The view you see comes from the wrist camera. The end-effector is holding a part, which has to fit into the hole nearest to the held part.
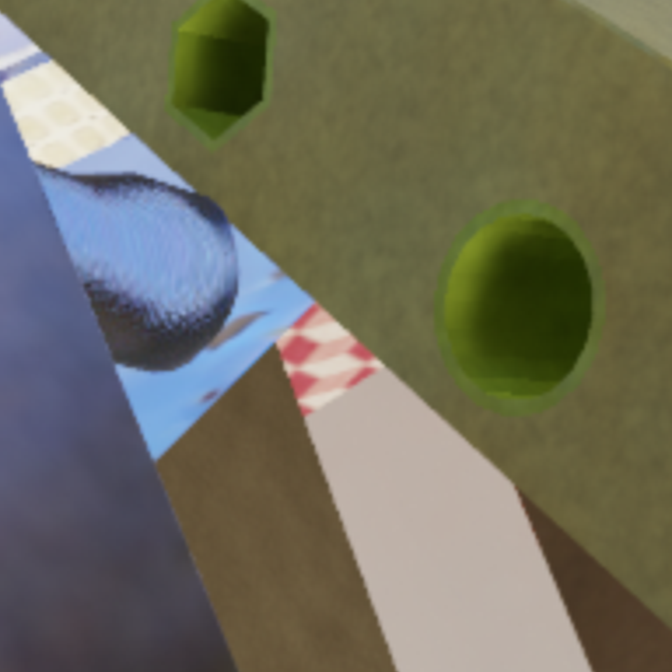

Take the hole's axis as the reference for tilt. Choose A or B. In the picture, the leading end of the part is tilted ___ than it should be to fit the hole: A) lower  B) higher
A
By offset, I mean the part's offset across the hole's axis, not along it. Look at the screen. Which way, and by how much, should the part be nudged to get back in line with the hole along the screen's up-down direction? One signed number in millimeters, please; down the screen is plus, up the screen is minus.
-1.0 mm
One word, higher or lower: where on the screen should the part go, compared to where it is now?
higher
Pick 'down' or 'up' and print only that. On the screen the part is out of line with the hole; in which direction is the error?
down
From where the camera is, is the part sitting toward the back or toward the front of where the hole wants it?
back
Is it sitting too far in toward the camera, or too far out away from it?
Too far out away from it
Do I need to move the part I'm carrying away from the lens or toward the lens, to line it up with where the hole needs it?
I need to move it toward the lens.
